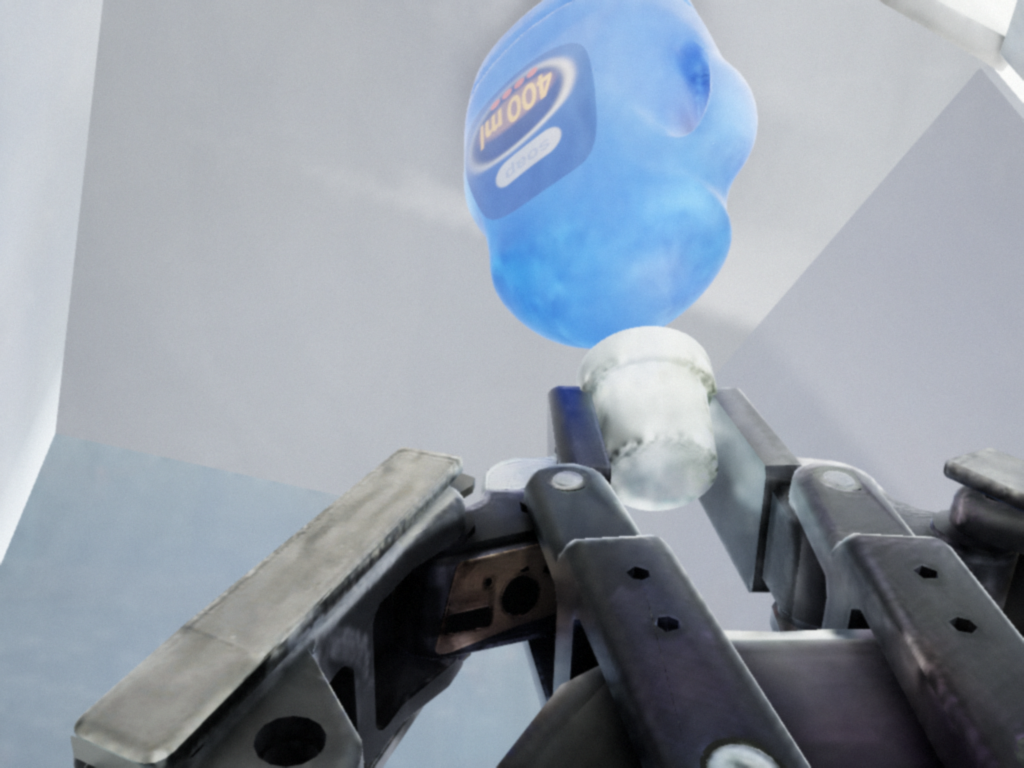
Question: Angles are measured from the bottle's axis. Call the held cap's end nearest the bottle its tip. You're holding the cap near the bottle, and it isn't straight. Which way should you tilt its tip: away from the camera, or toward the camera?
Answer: toward
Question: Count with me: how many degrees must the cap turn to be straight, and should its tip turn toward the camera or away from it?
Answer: 4 degrees, toward the camera.
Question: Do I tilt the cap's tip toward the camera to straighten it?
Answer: Yes.
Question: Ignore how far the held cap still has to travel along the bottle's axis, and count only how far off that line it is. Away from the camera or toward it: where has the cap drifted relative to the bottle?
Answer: Toward it
